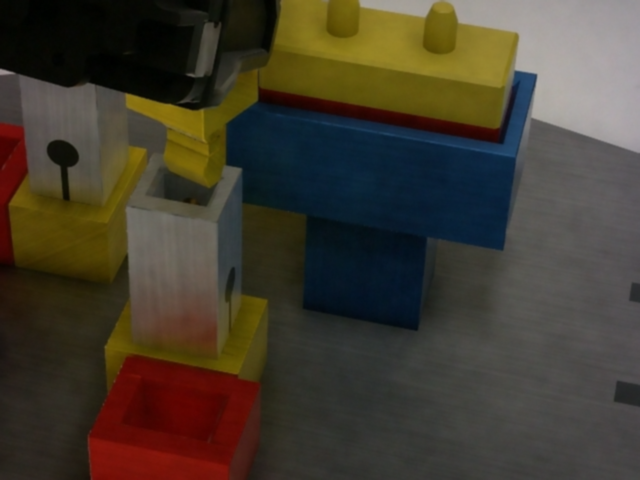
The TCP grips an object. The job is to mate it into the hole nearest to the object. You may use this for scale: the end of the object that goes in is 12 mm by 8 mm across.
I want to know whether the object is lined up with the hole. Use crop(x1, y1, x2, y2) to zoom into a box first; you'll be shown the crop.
crop(100, 60, 270, 230)
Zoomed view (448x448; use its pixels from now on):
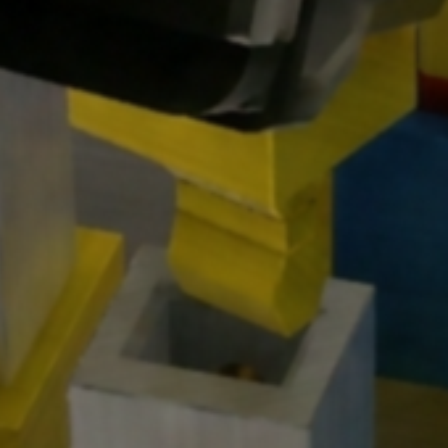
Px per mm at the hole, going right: 11.4
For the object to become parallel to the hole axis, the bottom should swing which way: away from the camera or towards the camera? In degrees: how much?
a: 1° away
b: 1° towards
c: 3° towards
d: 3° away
d
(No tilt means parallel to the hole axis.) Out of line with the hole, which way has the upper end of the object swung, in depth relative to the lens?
Away from the lens
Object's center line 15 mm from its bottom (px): (244, 161)
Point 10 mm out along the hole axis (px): (221, 242)
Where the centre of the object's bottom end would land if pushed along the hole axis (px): (250, 333)
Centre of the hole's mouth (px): (223, 332)
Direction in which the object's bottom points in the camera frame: [-0.02, 0.80, 0.60]
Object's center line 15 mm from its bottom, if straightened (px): (247, 167)
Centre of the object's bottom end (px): (249, 305)
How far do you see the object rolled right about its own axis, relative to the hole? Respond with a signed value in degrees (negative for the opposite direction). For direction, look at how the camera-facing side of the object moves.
-21
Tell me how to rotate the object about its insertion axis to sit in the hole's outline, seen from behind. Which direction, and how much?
Counterclockwise, 21 degrees
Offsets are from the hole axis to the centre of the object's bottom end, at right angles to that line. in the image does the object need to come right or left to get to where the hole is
left
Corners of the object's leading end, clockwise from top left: (176, 296), (215, 268), (322, 314), (284, 343)
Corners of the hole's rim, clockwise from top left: (163, 283), (319, 312), (285, 383), (125, 354)
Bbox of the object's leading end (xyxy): [176, 268, 322, 343]
